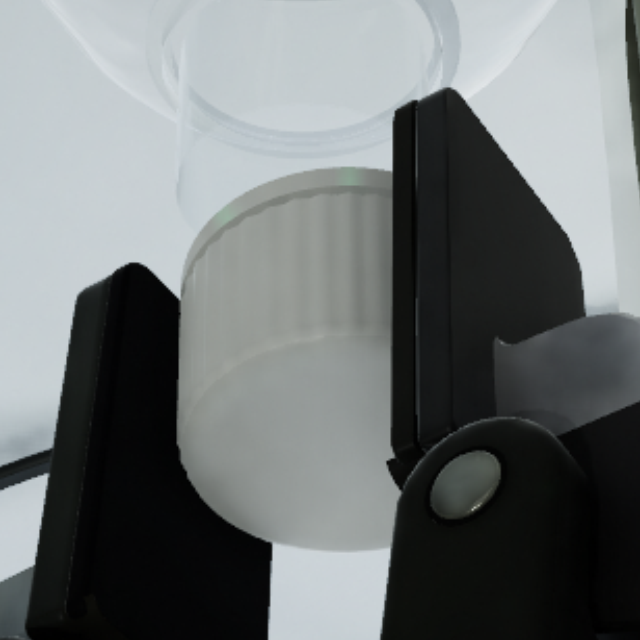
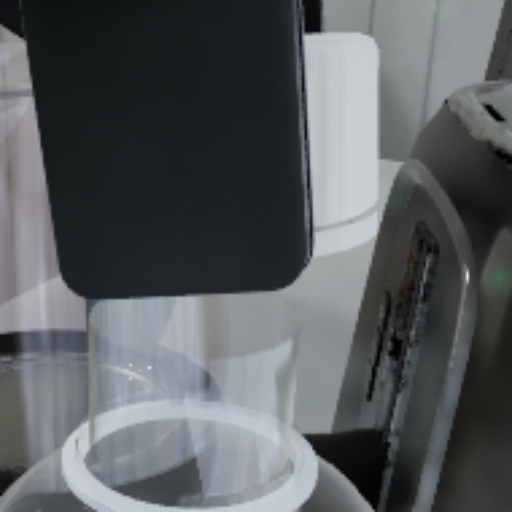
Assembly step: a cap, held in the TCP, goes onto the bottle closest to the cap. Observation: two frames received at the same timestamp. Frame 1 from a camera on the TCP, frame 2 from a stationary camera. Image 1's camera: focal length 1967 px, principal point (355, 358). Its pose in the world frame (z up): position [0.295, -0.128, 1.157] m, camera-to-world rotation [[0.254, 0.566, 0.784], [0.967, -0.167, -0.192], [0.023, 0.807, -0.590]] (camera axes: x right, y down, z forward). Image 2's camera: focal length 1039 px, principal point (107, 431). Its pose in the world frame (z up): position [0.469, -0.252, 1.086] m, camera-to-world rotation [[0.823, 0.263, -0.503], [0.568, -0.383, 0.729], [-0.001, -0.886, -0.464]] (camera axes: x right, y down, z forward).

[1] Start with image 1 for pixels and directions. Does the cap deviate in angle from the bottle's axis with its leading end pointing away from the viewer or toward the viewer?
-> away

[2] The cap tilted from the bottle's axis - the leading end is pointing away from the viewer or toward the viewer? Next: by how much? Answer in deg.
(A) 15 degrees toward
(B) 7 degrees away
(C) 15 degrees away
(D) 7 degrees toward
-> B

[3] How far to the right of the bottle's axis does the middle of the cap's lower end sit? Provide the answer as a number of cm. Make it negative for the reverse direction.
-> 0.34

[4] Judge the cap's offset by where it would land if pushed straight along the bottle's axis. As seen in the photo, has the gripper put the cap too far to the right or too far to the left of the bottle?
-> It has put it too far to the right.

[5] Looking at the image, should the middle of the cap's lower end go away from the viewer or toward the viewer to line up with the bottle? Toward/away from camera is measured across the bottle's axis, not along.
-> toward

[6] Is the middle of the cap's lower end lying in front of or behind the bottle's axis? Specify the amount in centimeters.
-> behind, 0.24 cm
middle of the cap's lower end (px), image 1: (344, 290)
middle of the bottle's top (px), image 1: (302, 193)
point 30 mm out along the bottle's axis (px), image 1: (305, 490)
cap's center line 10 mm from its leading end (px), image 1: (347, 377)
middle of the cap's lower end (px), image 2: (237, 234)
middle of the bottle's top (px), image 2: (193, 315)
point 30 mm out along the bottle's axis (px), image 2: (205, 9)
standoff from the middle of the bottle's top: 0.87 cm
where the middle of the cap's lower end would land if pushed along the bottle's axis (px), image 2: (232, 314)
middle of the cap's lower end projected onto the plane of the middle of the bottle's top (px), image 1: (342, 211)

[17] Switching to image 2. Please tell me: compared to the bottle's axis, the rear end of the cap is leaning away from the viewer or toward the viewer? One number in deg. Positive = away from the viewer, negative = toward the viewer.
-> 5

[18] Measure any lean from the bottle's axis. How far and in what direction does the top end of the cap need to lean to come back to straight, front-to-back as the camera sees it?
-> 5° toward the camera
